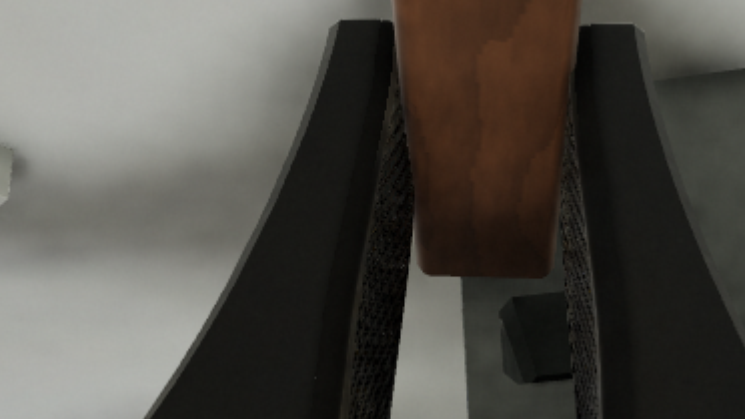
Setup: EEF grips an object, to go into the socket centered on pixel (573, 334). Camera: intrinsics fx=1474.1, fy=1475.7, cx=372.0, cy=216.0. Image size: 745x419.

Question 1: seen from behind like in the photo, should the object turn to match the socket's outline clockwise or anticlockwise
anticlockwise

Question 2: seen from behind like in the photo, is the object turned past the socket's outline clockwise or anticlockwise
clockwise

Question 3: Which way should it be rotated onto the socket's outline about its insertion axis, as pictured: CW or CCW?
CCW

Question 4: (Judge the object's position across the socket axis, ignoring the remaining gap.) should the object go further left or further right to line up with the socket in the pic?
further right

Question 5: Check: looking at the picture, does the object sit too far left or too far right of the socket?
Too far left

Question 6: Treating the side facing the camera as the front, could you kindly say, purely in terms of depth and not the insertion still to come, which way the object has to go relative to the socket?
Toward the front

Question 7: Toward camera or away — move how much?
10 mm toward the camera.

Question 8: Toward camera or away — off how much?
10 mm away from the camera.

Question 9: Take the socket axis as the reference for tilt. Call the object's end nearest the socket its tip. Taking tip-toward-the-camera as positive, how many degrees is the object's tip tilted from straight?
-3.2 degrees

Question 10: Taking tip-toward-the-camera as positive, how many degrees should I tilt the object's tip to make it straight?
3.2 degrees

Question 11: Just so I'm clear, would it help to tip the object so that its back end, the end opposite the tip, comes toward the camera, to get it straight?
No

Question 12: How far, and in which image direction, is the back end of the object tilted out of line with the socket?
8.1° to the right

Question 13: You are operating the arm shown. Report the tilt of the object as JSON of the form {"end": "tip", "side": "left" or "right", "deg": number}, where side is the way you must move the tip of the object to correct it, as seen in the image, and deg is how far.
{"end": "tip", "side": "right", "deg": 8.1}
